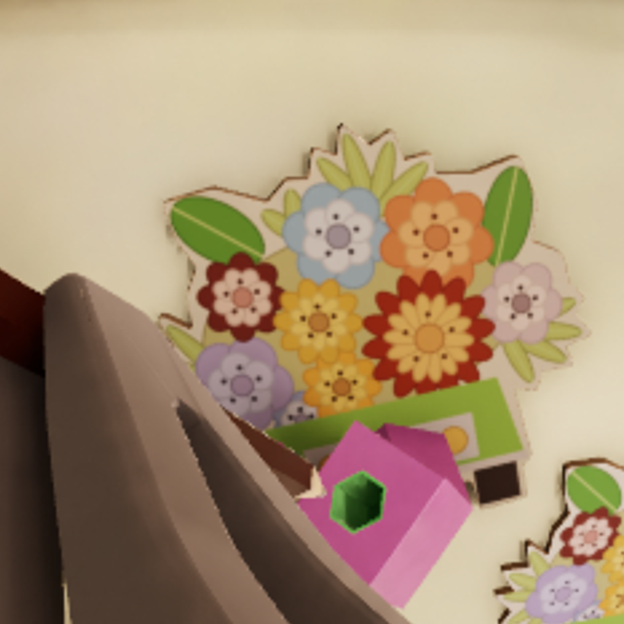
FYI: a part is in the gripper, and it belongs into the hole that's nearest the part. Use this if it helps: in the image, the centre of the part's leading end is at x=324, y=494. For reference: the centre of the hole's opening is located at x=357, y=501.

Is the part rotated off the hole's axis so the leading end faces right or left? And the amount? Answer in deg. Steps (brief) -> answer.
Leading end at x=324, y=494
50 mm back along its center line: x=179, y=412
If it were straight, that would be at x=175, y=402
The difference has a component of 3.6 px right
At about 7.25 px/mm, that's 3.6 / 7.25 = 0.5 mm
Its tail end leans asin(0.5 / 50) = 1° that way, so its leading end points left
Answer: Left, 1 deg
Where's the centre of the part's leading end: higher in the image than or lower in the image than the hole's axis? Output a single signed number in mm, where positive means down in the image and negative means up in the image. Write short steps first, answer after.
Leading end at x=324, y=494, hole at x=357, y=501
Gap along the axis ≈ 25.2 mm
Pushed straight in, it lands at x=368, y=521
Its miss has a component of 20.5 px down in the image
Scale that way ≈ 4.79 px/mm
Offset = 20.5 / 4.79 = 4.3 mm
Answer: 4.3
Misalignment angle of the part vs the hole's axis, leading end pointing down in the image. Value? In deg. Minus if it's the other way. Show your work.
Leading end at x=324, y=494
50 mm back along its center line: x=179, y=412
If it were straight, that would be at x=175, y=402
The difference has a component of 10.1 px down in the image
At about 7.77 px/mm, that's 10.1 / 7.77 = 1.3 mm
Its tail end leans asin(1.3 / 50) = 1° that way, so its leading end points up in the image
Answer: -1
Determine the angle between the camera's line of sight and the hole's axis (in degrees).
22 deg
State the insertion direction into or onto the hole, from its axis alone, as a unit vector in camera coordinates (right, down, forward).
[0.47, 0.30, 0.83]
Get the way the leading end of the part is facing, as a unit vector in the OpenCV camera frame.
[0.46, 0.27, 0.85]
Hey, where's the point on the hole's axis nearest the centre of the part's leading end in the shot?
x=312, y=472
